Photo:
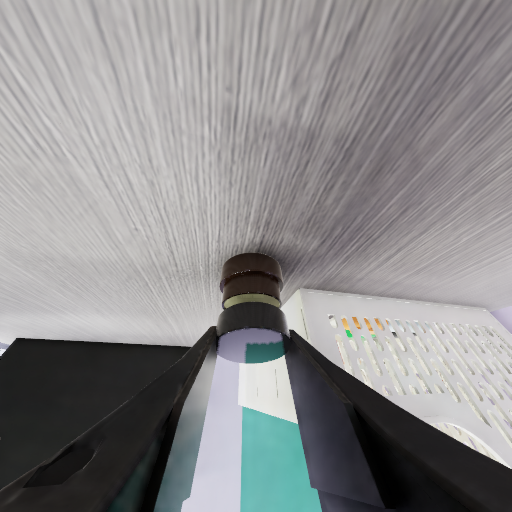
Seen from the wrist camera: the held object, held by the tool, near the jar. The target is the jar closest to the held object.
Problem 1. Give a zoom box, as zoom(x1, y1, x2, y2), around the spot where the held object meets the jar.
zoom(180, 260, 300, 380)
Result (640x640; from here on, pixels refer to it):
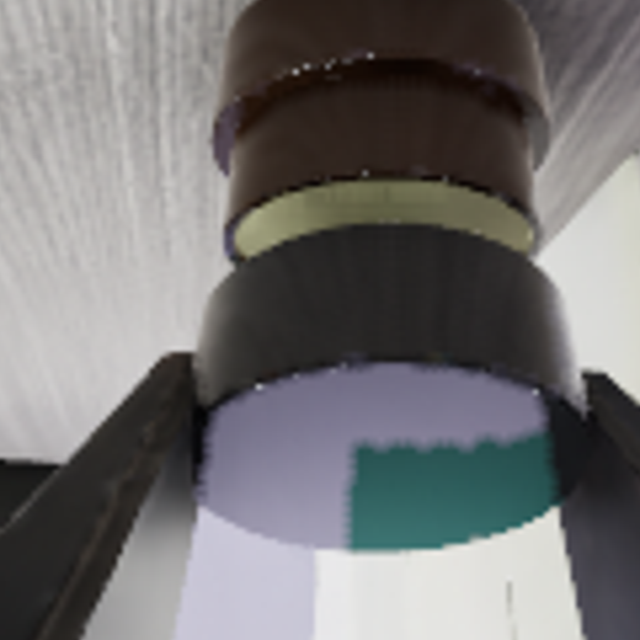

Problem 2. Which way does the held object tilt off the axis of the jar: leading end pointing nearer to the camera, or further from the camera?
further

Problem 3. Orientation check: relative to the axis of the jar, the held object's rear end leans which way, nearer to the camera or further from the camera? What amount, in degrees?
13° nearer

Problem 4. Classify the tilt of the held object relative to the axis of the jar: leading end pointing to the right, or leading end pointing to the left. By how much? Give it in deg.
0°

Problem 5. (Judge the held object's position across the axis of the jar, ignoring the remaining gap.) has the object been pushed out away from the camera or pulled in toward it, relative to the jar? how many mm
pushed out away from the camera, 5 mm

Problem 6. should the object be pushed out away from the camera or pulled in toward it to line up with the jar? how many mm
pulled in toward the camera, 5 mm
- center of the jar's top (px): (383, 249)
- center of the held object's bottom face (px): (385, 336)
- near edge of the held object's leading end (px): (384, 220)
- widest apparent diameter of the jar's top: 323 px
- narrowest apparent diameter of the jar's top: 132 px
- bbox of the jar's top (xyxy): [220, 174, 543, 306]
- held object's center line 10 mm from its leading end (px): (386, 418)
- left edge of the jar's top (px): (221, 252)
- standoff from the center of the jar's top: 0.9 cm
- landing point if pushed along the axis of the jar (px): (385, 266)
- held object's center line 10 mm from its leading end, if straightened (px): (386, 425)
